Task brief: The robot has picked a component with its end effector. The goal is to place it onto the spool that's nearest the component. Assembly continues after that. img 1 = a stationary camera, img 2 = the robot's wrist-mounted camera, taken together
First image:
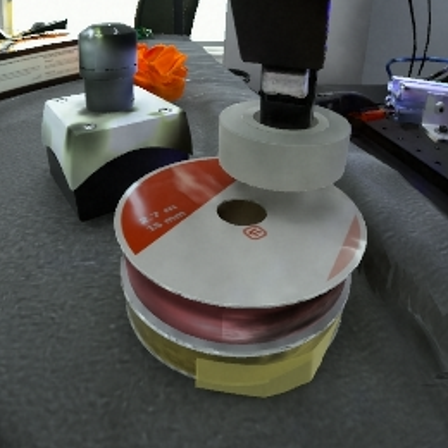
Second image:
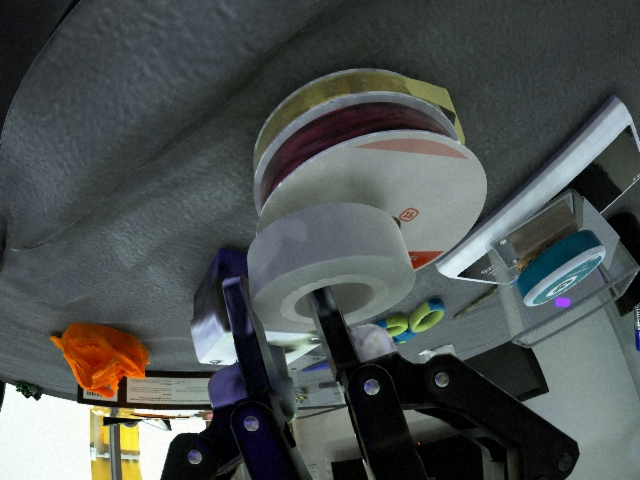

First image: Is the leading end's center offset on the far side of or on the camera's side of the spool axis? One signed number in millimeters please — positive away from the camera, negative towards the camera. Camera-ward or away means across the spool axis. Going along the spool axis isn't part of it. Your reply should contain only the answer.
22.7

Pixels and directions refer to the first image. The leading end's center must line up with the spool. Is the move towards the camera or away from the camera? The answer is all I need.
Towards

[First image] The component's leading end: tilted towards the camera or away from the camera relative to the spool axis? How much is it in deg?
0°

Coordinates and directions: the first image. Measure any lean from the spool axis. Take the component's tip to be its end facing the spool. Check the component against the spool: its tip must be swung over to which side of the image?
Left

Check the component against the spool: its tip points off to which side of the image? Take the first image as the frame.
Right

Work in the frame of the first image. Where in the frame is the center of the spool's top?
(241, 210)

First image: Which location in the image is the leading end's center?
(281, 160)

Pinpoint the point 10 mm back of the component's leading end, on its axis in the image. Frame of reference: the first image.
(283, 138)

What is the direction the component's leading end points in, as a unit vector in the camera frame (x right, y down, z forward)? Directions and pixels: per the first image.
[-0.05, 0.91, 0.41]

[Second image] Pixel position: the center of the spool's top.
(378, 232)

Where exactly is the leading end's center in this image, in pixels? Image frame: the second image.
(324, 253)

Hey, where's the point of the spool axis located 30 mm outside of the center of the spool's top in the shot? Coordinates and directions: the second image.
(400, 296)

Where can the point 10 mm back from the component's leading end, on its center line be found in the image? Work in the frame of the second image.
(330, 277)

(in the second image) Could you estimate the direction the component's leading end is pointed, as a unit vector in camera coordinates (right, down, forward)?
[-0.17, -0.82, 0.55]

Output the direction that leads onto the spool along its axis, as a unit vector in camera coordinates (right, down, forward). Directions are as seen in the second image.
[-0.17, -0.80, 0.57]

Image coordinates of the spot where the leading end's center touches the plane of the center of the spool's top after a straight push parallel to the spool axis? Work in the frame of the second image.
(318, 225)

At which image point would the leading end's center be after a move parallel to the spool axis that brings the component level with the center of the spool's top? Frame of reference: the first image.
(278, 185)

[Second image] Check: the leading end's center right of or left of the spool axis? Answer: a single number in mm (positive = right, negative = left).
-21.8

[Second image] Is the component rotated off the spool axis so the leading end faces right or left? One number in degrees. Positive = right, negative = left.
0

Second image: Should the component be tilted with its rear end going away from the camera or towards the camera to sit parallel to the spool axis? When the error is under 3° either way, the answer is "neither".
neither
